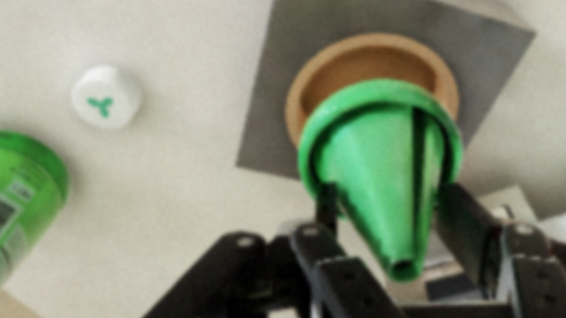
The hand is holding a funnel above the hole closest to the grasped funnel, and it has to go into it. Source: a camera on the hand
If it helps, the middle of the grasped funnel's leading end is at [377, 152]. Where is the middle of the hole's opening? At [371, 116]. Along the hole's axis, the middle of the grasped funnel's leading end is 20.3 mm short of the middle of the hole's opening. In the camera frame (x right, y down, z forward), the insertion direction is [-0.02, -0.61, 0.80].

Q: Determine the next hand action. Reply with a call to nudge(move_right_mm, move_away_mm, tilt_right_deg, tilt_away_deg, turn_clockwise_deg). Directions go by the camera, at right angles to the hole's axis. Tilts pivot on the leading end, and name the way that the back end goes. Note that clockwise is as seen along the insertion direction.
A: nudge(0.4, -6.2, -1, 4, 0)
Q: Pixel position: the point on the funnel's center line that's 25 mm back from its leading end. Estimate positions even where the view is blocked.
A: [385, 186]
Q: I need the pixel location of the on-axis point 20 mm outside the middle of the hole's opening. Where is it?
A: [376, 140]
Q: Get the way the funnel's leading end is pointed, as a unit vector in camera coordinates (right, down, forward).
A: [-0.02, -0.55, 0.84]
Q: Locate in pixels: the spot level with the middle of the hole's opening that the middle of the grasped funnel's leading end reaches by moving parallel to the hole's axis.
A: [372, 127]
